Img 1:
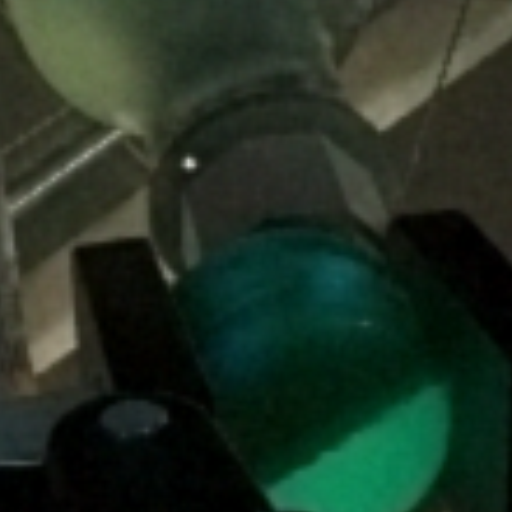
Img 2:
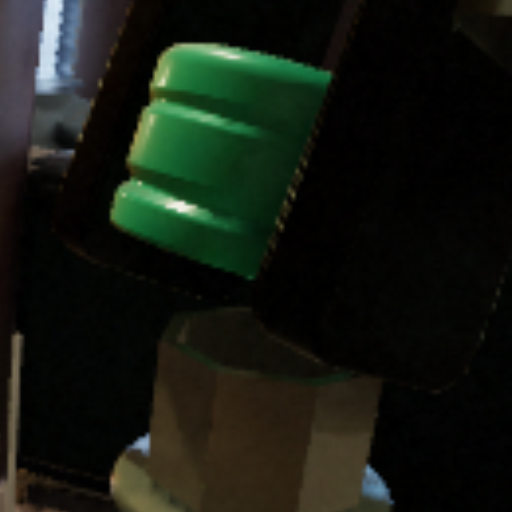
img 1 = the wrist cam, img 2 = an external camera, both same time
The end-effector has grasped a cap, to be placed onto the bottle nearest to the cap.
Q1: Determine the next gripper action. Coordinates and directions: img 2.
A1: Tilt the cap's back end 10° left and 9° closer to the camera, pivoting on its leading end. Move the cap 0.3 cm right and 0.2 cm closer to the camera. Then slide it straight on.
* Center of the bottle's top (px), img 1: (302, 293)
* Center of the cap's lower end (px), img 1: (279, 350)
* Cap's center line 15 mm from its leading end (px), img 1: (314, 432)
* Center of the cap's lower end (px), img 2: (247, 262)
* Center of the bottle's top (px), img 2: (274, 341)
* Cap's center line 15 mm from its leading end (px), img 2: (295, 102)
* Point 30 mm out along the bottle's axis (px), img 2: (319, 3)
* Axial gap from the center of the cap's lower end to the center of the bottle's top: 0.7 cm
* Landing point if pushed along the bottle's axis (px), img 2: (238, 330)
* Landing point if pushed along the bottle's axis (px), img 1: (266, 307)
